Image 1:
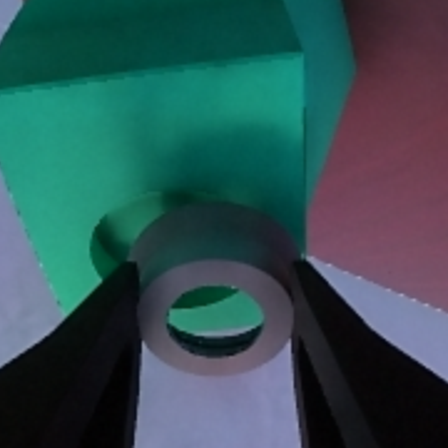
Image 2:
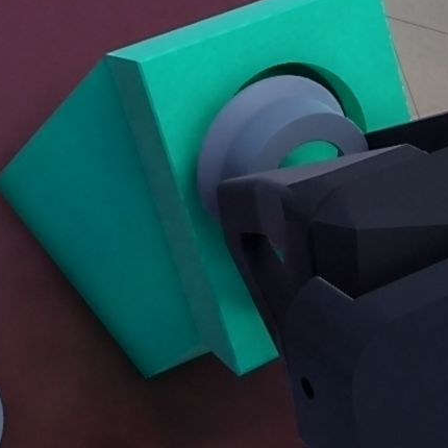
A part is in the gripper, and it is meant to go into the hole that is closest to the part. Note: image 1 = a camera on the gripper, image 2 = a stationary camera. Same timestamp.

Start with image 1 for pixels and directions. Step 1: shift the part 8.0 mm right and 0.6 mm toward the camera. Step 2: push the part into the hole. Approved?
No. That move goes the wrong way. Swing the part's rear end 3.2° right and 12.5° away from the camera, pivoting on its leading end. Shift the part 8.0 mm left and 0.6 mm toward the camera. Then push it straight in.
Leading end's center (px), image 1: x=215, y=277
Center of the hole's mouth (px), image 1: x=177, y=255
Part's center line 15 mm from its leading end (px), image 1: x=215, y=322
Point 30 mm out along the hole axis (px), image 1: x=180, y=371
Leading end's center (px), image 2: x=274, y=158
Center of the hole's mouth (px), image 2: x=293, y=147
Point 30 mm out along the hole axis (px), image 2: x=359, y=168
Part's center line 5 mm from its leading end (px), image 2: x=285, y=166
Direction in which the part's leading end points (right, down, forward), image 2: [-0.51, -0.33, 0.80]
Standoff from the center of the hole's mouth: 6.3 mm
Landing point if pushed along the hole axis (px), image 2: x=262, y=154
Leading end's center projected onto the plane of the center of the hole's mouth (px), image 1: x=213, y=255
